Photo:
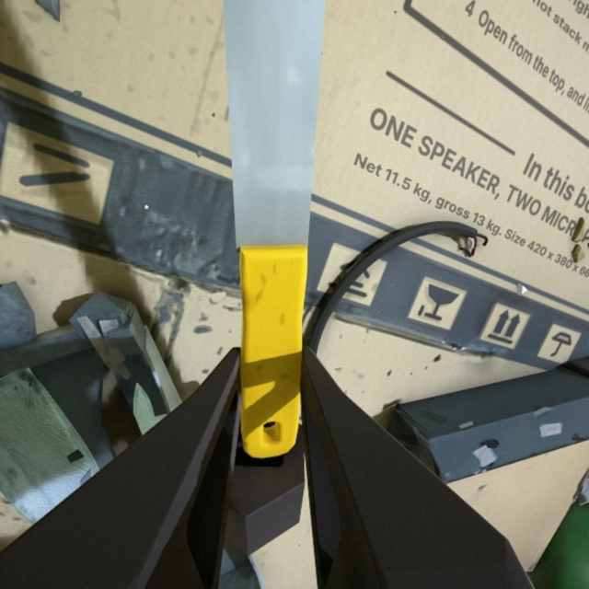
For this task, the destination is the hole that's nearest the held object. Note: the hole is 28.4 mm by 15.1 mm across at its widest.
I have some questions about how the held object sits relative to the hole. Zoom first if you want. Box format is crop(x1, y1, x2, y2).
crop(120, 250, 360, 490)
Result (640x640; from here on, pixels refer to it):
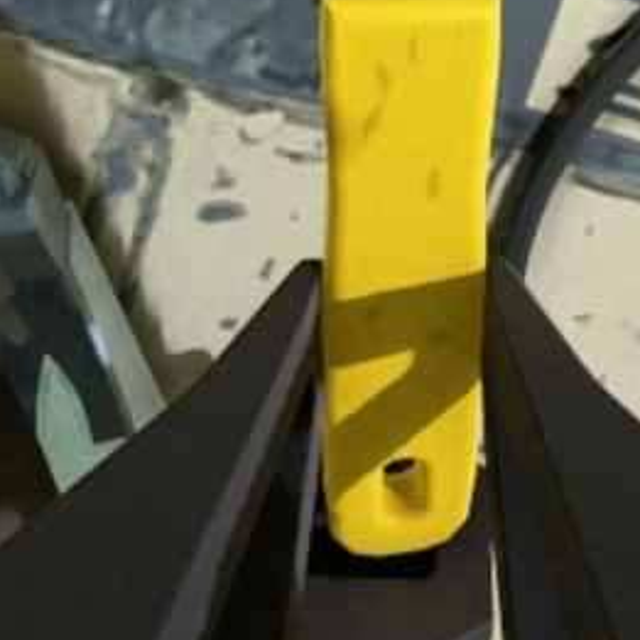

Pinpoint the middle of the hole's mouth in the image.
(357, 533)

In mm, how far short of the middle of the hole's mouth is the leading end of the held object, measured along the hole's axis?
0.4 mm

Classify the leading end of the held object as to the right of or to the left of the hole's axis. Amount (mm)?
right, 7.0 mm

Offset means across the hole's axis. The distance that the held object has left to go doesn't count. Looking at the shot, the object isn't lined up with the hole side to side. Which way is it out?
Right

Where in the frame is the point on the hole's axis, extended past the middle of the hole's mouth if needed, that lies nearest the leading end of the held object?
(357, 531)

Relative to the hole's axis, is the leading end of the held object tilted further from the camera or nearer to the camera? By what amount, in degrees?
nearer, 0.5°

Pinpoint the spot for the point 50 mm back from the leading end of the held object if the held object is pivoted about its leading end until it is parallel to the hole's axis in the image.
(402, 323)

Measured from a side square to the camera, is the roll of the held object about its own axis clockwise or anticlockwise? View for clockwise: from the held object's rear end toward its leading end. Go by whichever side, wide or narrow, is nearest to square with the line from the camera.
anticlockwise

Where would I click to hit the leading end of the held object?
(397, 529)

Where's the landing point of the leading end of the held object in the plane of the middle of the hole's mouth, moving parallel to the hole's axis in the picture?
(397, 531)

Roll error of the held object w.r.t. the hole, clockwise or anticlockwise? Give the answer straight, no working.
anticlockwise

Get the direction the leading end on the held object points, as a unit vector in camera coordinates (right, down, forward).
[-0.06, 0.85, 0.52]
